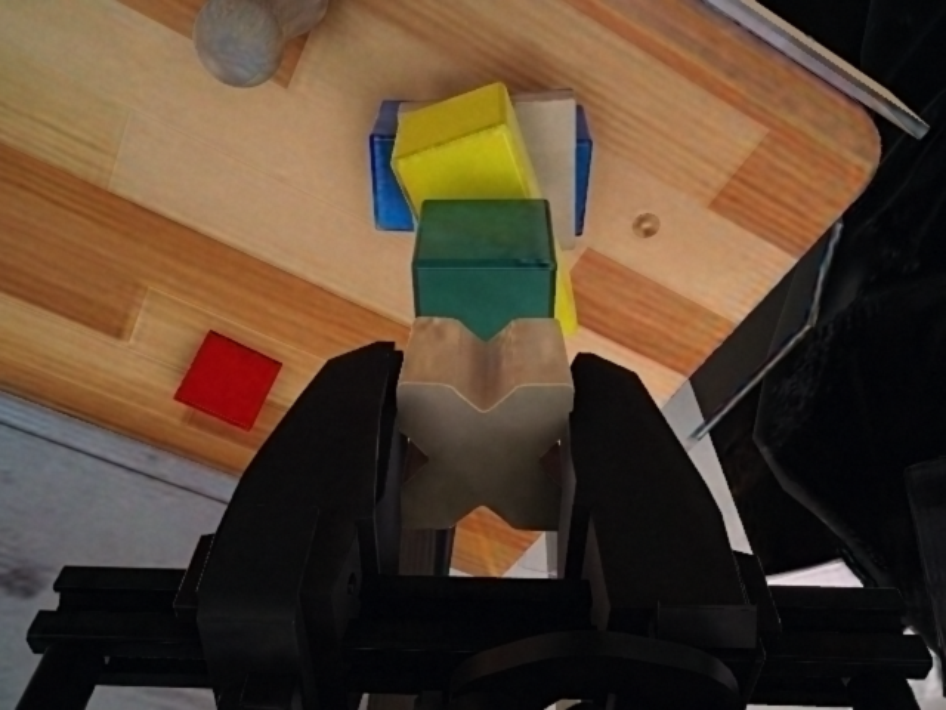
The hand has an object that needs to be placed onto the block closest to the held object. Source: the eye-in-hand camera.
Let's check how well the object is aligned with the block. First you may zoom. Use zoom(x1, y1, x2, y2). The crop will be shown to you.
zoom(310, 40, 810, 540)
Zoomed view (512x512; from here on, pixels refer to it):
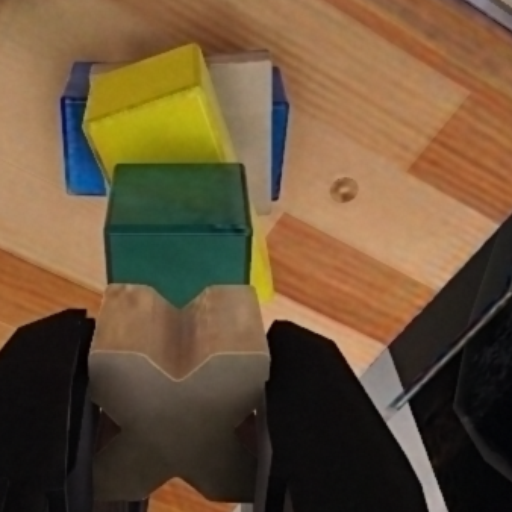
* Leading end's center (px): (178, 351)
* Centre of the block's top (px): (178, 289)
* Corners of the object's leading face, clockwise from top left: (103, 281), (256, 284), (248, 416), (106, 414)
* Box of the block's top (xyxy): [102, 228, 253, 344]
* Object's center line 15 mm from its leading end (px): (177, 395)
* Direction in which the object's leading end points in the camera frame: [0.02, -0.41, 0.91]
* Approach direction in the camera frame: [0.02, -0.61, 0.79]
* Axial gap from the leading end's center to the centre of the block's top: 32 mm
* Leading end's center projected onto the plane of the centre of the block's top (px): (180, 250)
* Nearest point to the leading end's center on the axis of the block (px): (176, 394)

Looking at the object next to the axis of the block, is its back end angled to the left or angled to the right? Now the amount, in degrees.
0°

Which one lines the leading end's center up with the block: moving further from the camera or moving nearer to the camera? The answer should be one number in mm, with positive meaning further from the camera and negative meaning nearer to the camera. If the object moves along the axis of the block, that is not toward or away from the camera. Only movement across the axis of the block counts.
10

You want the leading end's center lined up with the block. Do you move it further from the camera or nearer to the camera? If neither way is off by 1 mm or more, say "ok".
Further

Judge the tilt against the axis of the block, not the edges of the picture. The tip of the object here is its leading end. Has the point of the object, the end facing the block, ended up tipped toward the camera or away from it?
Away from it

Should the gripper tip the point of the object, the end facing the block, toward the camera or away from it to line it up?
Toward the camera
